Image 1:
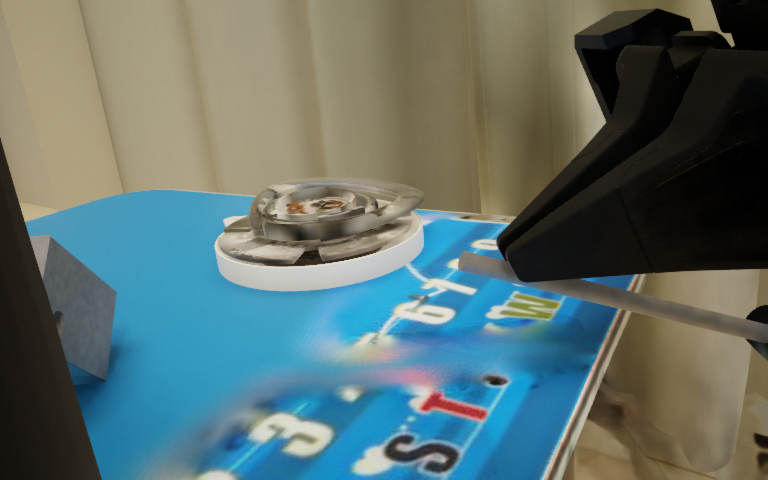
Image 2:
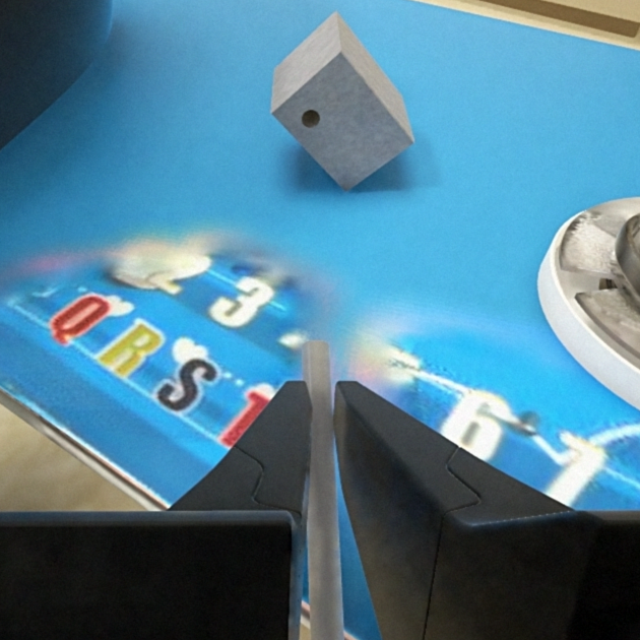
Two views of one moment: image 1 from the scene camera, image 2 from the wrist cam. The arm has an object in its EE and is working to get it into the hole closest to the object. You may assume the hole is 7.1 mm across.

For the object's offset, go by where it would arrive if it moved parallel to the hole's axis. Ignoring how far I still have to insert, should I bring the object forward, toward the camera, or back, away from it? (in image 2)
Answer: I should bring it back.
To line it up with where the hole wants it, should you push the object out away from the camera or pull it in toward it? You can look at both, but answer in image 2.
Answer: Push out
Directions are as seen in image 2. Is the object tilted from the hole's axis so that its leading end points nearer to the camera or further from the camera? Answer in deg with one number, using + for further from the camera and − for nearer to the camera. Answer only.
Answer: -21
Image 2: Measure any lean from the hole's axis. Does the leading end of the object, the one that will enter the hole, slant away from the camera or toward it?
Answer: toward
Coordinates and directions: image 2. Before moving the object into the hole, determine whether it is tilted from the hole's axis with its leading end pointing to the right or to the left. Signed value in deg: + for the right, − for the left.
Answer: -1
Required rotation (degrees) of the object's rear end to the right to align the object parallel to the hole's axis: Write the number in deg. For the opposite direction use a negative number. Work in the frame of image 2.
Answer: -1
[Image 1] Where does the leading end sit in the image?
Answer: [461, 260]
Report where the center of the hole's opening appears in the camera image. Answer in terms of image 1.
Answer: [58, 322]
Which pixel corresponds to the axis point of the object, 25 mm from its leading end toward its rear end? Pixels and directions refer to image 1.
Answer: [538, 278]
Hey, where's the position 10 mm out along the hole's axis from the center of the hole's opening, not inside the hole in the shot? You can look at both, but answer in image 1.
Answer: [91, 319]
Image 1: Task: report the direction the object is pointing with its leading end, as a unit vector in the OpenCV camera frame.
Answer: [-0.96, -0.23, -0.17]
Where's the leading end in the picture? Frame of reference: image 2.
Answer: [315, 344]
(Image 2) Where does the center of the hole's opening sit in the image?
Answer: [310, 118]
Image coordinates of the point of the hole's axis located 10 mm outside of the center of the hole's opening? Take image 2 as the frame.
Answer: [310, 131]
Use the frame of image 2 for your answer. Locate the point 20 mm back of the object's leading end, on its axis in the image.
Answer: [319, 436]
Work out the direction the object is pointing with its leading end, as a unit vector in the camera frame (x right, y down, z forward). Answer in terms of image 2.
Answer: [-0.01, -0.92, 0.39]
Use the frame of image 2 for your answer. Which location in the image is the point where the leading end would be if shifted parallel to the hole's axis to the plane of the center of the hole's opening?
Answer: [309, 97]
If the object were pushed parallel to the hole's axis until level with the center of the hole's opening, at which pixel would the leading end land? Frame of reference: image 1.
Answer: [49, 298]
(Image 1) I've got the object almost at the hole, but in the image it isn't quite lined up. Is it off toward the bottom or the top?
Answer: top
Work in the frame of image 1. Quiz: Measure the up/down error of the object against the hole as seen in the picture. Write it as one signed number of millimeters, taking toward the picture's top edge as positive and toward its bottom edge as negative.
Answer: +7 mm
